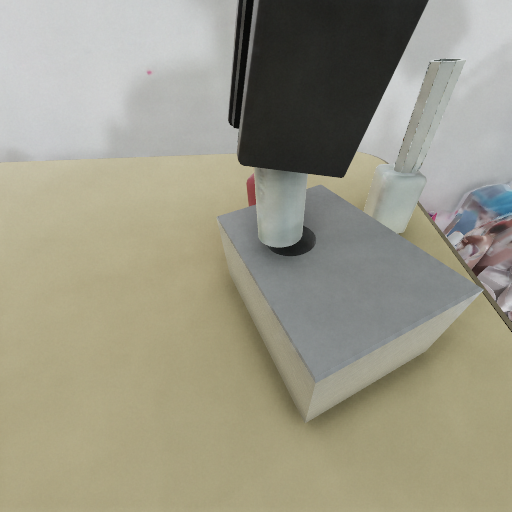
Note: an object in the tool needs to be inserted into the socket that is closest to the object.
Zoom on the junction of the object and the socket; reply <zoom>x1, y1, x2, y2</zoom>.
<zoom>200, 140, 340, 280</zoom>
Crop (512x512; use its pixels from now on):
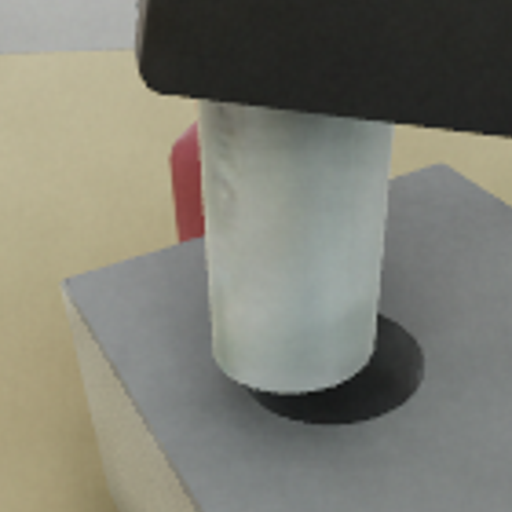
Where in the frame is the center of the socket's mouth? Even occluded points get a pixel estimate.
(329, 360)
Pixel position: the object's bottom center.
(292, 356)
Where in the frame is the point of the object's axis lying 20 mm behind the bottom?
(292, 152)
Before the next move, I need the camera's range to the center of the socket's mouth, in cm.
8.4 cm
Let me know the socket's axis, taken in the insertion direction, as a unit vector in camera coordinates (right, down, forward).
[0.08, 0.73, 0.68]
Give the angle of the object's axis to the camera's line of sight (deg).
54°
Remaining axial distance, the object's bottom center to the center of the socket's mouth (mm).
3 mm
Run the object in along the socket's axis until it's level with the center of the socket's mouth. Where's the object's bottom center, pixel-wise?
(293, 377)
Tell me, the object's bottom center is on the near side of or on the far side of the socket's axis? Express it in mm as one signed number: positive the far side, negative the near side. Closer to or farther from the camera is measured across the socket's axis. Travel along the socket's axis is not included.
-3
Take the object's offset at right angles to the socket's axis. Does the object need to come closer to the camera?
No.
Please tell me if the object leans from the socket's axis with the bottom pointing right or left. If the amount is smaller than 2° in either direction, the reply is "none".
none
